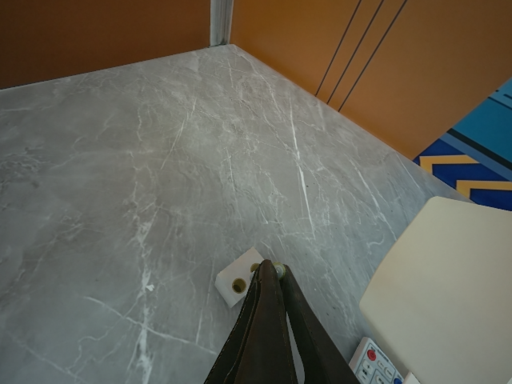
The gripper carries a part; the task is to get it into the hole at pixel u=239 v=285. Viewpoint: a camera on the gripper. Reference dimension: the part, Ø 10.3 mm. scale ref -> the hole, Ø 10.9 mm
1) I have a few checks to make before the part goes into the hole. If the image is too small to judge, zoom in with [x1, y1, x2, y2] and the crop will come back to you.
[210, 250, 310, 350]
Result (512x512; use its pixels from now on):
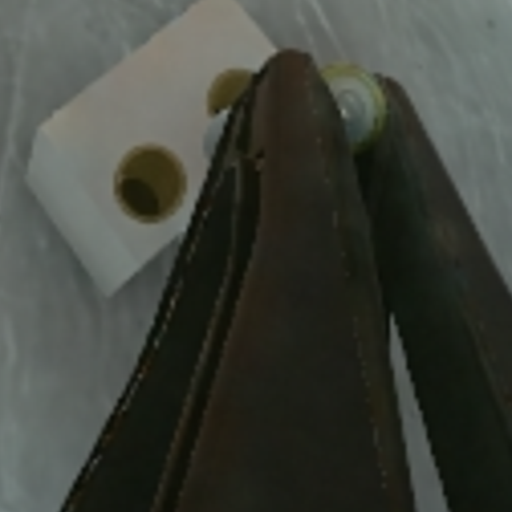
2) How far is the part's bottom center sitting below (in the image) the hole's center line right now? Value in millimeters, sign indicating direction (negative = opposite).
0.3
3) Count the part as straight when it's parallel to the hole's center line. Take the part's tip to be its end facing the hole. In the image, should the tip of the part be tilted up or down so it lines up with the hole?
down
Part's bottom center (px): (234, 145)
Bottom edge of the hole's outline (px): (148, 217)
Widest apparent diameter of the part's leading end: 73 px
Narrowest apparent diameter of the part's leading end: 64 px
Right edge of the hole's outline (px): (181, 184)
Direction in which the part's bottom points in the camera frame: [-0.31, 0.46, 0.83]
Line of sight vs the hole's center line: 12.7°
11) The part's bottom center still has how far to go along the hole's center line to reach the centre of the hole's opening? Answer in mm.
Can't tell exactly from nearly end-on: roughly 25 to 46 mm. A side view would settle it.
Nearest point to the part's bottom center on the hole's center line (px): (181, 141)
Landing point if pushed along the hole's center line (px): (195, 186)
